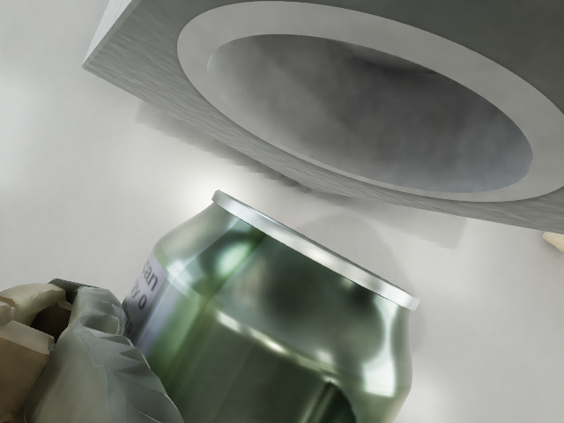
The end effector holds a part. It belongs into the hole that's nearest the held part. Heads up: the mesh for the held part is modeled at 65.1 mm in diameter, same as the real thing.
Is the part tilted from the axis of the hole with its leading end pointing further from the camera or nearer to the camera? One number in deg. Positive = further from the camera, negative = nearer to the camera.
-1.3

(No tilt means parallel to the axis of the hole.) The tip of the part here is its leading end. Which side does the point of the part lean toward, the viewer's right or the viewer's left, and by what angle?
The viewer's right, 7.8°

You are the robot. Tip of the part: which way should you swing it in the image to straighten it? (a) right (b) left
b

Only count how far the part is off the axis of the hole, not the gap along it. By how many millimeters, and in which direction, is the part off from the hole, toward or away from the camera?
5.5 mm away from the camera

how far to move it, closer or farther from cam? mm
closer, 5.5 mm

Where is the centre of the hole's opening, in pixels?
[352, 135]

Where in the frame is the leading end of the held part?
[314, 241]

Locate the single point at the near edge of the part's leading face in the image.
[314, 241]

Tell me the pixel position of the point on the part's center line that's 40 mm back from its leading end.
[235, 388]

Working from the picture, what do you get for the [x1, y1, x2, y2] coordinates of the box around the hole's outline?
[207, 34, 532, 192]

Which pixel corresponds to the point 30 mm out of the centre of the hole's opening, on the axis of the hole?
[306, 257]

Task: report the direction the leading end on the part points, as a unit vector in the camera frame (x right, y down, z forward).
[0.48, -0.88, 0.03]

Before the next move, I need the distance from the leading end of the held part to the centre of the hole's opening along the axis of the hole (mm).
25.9 mm

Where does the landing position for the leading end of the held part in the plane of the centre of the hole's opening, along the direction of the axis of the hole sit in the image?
[351, 143]

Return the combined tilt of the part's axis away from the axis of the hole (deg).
7.9°
